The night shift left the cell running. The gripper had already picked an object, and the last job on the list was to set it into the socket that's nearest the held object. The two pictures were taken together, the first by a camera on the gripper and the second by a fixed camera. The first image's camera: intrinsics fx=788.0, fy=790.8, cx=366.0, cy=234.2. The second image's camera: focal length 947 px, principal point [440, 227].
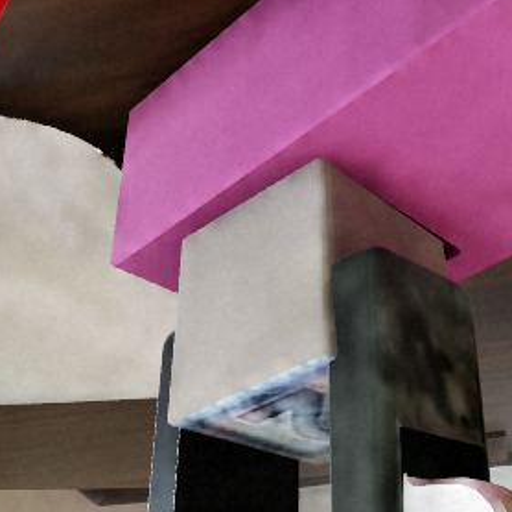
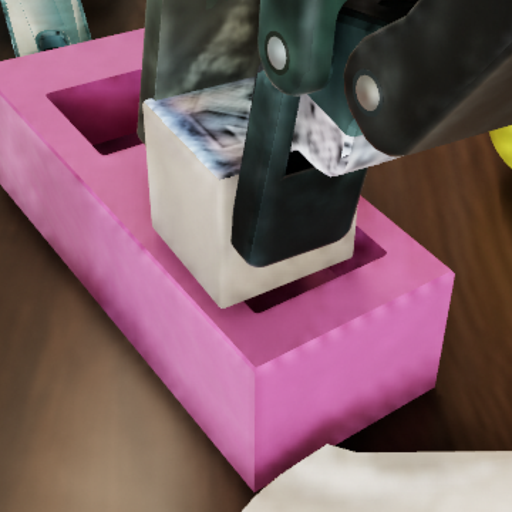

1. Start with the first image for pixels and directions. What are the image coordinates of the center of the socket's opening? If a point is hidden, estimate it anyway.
[331, 253]
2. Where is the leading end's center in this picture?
[315, 238]
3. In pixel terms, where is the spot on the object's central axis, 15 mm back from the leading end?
[320, 328]
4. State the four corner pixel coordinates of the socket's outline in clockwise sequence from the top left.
[194, 255], [331, 165], [463, 251], [332, 319]
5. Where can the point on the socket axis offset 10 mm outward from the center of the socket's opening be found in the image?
[335, 309]
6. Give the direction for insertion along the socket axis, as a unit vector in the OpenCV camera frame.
[-0.08, -0.82, 0.57]
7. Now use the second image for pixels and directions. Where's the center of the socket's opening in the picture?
[282, 241]
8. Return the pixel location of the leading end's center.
[252, 243]
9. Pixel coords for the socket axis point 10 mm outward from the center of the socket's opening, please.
[283, 199]
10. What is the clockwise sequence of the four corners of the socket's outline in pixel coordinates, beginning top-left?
[173, 228], [304, 180], [390, 253], [256, 314]
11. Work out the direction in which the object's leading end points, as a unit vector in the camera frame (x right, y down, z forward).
[-0.14, 0.78, 0.61]
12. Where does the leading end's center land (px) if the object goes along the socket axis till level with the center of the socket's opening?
[252, 246]
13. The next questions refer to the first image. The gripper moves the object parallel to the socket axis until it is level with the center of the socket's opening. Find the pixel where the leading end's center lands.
[315, 234]
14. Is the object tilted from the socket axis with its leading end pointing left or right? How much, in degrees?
0°
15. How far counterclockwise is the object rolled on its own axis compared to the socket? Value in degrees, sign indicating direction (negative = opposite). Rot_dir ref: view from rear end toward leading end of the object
-2
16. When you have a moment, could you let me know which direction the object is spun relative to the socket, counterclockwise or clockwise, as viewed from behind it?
Clockwise
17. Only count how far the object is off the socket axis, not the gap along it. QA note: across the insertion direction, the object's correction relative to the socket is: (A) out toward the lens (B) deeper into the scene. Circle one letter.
B
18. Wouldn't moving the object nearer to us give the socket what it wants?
No
